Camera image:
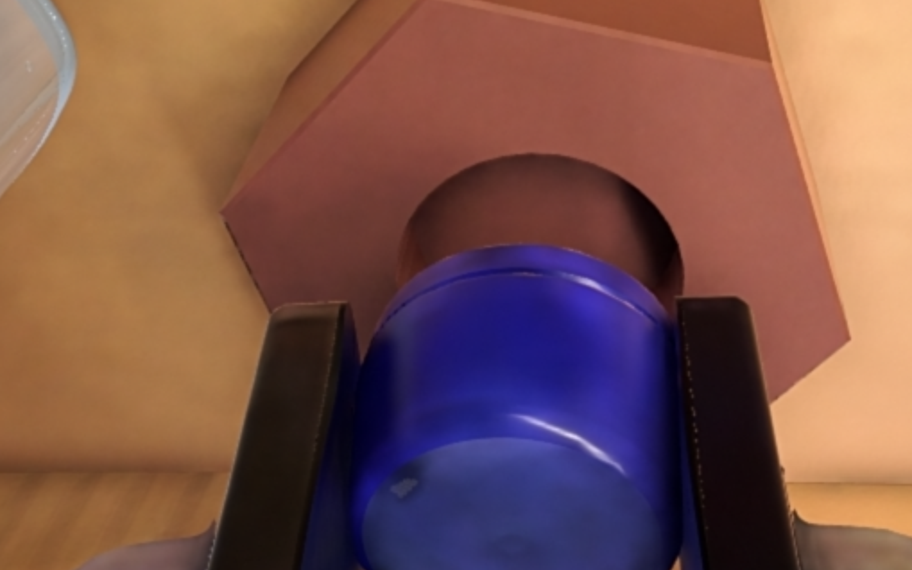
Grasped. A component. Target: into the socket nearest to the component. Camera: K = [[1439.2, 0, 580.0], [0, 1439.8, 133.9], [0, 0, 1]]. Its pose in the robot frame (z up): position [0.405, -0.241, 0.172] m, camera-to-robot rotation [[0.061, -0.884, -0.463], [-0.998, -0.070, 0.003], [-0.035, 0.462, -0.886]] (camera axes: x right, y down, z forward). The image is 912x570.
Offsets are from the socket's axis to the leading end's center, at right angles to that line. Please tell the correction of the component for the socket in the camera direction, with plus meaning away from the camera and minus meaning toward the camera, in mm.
+5.8 mm
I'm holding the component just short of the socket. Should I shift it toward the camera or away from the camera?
I should shift it away from the camera.
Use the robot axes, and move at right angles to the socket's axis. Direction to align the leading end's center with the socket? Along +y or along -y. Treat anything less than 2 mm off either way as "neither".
neither
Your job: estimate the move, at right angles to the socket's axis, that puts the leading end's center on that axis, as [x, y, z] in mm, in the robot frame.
[-5.8, 0.1, 0.0]
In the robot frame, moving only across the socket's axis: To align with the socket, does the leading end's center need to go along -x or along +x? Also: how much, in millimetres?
-x, 5.8 mm
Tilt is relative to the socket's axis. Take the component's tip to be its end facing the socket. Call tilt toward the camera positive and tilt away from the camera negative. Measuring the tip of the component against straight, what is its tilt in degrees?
+6°
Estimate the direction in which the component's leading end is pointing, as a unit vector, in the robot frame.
[0.11, 0.01, -0.99]
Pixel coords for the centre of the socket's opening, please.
(539, 280)
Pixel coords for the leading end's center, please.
(528, 361)
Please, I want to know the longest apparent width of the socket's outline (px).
288 px
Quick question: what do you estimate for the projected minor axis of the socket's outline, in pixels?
241 px
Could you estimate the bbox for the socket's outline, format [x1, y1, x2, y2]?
[396, 152, 684, 396]
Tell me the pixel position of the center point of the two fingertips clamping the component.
(519, 373)
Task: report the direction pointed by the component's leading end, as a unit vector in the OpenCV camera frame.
[0.03, -0.56, 0.83]
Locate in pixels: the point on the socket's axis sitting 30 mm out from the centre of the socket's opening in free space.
(519, 461)
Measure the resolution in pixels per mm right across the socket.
9.1
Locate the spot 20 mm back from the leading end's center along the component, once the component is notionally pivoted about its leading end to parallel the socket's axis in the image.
(512, 508)
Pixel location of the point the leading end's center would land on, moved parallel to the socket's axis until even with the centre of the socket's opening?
(542, 235)
